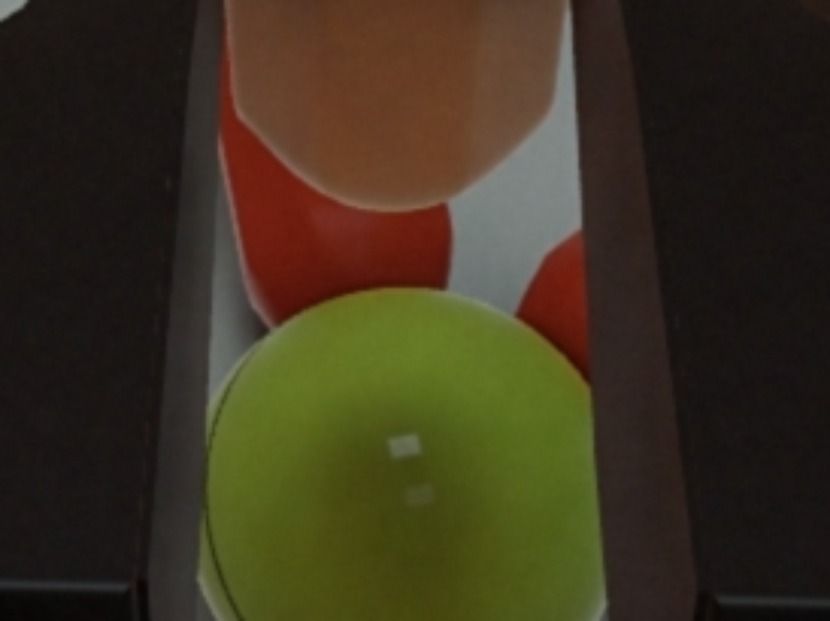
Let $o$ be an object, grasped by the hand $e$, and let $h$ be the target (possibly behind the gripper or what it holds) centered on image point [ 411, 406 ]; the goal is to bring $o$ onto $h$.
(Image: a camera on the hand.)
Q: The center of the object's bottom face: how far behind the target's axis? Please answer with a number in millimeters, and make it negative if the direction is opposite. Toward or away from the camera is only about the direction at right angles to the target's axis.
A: -3.7
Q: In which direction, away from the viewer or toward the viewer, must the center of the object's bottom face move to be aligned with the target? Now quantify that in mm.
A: Away, 3.7 mm
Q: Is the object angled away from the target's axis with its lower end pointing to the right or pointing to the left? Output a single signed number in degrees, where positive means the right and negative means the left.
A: +1
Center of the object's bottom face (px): (384, 341)
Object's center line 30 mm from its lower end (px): (390, 86)
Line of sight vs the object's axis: 29°
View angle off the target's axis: 27°
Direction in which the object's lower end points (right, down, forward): [0.08, 0.53, 0.84]
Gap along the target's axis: 16.3 mm
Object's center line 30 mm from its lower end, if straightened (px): (398, 86)
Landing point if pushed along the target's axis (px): (378, 449)
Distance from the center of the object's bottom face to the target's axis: 4.3 mm
